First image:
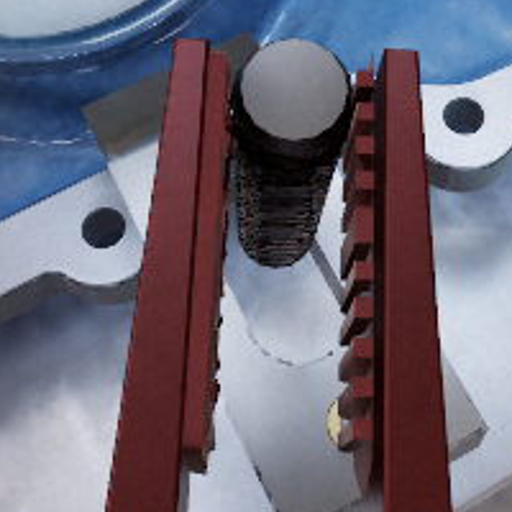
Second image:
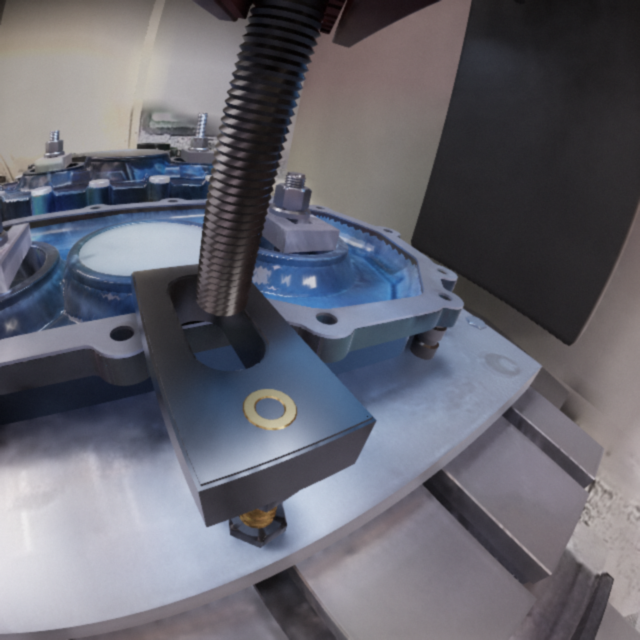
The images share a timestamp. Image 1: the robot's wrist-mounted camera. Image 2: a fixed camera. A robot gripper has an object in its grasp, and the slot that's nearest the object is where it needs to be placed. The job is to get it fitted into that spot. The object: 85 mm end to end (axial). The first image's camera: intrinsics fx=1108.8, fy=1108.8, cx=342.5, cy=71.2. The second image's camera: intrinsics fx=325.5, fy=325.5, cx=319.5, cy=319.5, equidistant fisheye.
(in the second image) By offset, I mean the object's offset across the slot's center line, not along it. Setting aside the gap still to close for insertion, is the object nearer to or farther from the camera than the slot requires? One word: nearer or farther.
farther
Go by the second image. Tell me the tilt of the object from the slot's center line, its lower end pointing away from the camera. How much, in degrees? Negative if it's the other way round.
10
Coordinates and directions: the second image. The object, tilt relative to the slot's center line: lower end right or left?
Left
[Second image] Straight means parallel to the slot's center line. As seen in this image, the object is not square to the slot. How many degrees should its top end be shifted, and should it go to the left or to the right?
4 degrees, to the left
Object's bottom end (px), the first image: [276, 229]
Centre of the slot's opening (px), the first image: [264, 246]
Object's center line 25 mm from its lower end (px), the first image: [280, 200]
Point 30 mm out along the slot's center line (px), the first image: [251, 185]
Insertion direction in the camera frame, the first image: [0.01, 0.48, 0.88]
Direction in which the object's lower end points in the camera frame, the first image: [-0.08, 0.33, 0.94]
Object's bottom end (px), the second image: [221, 298]
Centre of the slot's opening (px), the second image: [211, 313]
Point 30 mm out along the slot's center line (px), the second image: [217, 209]
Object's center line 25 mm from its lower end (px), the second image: [234, 218]
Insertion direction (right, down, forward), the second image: [-0.19, 0.83, 0.52]
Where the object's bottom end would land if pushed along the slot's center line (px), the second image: [221, 311]
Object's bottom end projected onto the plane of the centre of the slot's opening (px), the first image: [277, 237]
